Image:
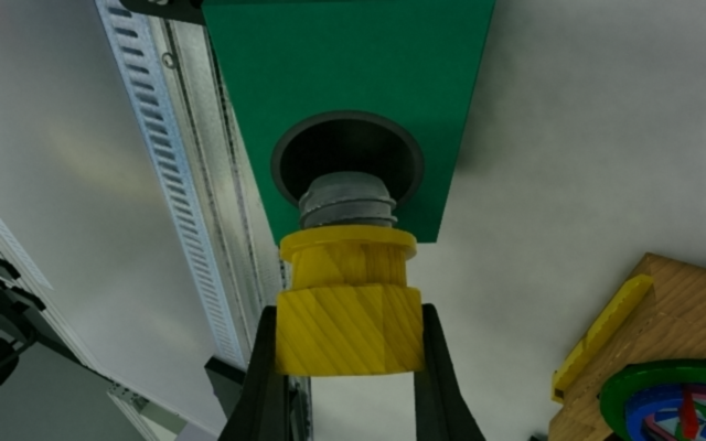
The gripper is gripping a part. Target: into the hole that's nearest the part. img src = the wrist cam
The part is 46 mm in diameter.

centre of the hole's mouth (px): (347, 174)
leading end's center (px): (347, 186)
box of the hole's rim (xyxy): [279, 118, 415, 217]
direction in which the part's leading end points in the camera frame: [-0.02, -0.95, 0.30]
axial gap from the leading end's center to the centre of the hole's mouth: 5.9 mm
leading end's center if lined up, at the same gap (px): (347, 186)
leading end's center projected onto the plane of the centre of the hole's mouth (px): (347, 174)

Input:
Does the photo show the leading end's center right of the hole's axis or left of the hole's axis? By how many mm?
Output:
left, 0.1 mm

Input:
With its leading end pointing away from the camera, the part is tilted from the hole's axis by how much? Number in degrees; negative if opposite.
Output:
-21.6

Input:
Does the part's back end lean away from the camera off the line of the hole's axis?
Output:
yes

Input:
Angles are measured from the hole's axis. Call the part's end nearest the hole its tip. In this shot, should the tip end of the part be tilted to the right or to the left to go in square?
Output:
It should be tilted to the right.

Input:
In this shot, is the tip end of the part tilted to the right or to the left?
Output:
It's tilted to the left.
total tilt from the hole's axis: 21.6°
